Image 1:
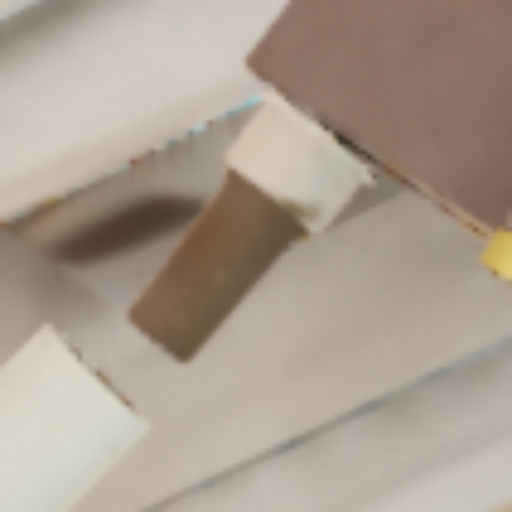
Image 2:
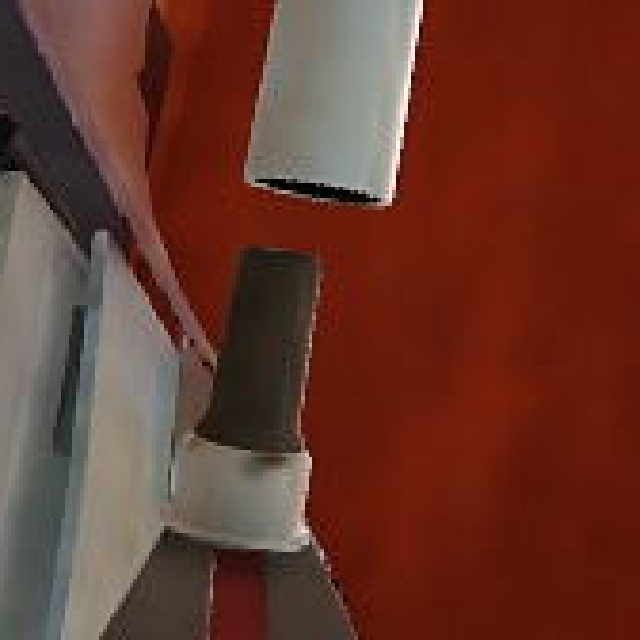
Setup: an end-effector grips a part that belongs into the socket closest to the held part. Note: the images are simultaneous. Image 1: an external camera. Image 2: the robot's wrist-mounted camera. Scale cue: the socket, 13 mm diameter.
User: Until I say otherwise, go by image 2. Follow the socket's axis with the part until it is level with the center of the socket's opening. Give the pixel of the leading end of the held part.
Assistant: (292, 187)
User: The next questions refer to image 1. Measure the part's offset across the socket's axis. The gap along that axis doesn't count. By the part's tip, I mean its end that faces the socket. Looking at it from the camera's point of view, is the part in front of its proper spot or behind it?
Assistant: behind
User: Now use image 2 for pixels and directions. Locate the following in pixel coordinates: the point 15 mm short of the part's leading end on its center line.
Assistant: (255, 402)
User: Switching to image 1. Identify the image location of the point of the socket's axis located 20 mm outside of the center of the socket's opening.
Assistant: (236, 235)
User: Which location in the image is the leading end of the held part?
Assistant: (154, 341)
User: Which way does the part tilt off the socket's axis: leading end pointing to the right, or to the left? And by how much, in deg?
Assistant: Right, 6°
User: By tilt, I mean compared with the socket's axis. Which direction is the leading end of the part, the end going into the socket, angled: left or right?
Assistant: right
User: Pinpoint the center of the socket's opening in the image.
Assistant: (98, 375)
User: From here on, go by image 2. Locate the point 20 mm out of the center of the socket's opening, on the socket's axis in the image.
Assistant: (284, 394)
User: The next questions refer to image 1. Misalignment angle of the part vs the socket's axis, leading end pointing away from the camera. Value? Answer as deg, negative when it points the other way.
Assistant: -6
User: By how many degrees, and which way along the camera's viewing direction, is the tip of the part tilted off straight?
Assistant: 6° toward the camera
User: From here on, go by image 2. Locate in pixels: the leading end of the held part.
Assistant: (282, 250)
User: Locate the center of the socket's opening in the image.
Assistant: (317, 191)
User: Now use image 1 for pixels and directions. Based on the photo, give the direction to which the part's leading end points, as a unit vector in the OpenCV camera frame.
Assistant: [-0.62, 0.78, -0.07]
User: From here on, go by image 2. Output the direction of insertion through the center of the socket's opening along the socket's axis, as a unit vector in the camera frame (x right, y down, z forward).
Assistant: [0.16, -0.96, 0.21]
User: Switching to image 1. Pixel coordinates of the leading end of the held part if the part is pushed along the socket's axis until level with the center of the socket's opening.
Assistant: (111, 386)
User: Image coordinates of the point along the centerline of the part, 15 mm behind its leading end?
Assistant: (246, 227)
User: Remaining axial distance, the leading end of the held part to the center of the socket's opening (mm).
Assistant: 6.4 mm
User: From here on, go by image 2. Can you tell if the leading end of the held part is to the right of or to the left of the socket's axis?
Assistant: Left
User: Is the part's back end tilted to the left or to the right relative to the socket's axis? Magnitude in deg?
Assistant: Left, 1°
